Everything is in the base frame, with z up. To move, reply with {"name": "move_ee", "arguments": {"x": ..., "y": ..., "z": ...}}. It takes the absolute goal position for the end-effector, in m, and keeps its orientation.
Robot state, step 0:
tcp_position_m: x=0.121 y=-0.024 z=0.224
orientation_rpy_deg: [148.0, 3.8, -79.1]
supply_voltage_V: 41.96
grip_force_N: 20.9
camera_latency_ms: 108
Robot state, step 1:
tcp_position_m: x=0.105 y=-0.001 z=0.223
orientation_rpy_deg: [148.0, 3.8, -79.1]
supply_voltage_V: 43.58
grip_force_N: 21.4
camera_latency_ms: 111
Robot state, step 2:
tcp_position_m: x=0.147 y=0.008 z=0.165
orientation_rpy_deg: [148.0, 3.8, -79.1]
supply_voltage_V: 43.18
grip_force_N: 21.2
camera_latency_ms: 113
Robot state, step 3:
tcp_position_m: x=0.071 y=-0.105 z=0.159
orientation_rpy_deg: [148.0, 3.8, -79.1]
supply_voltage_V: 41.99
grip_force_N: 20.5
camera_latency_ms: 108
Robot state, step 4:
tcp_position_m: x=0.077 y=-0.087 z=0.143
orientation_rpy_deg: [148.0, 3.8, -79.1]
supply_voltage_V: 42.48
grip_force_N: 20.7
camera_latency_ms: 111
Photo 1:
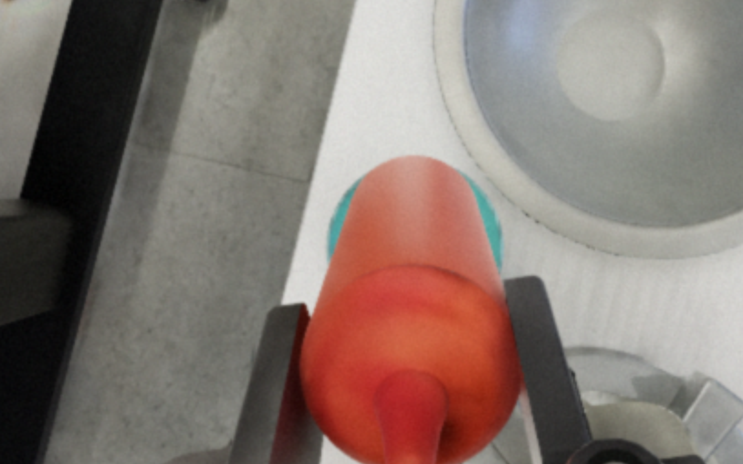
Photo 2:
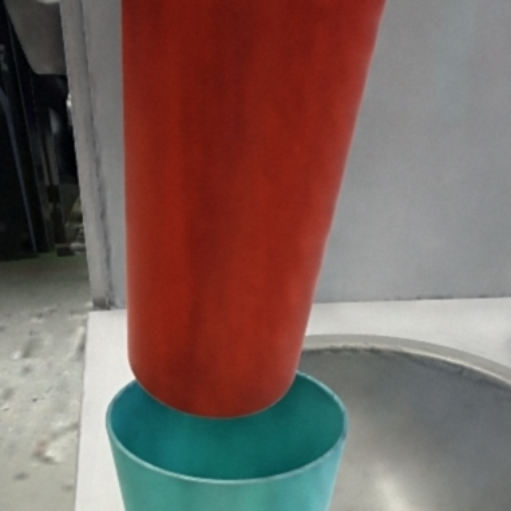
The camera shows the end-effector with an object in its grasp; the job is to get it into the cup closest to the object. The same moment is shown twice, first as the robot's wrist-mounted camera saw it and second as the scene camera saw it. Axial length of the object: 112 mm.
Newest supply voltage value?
42.48 V
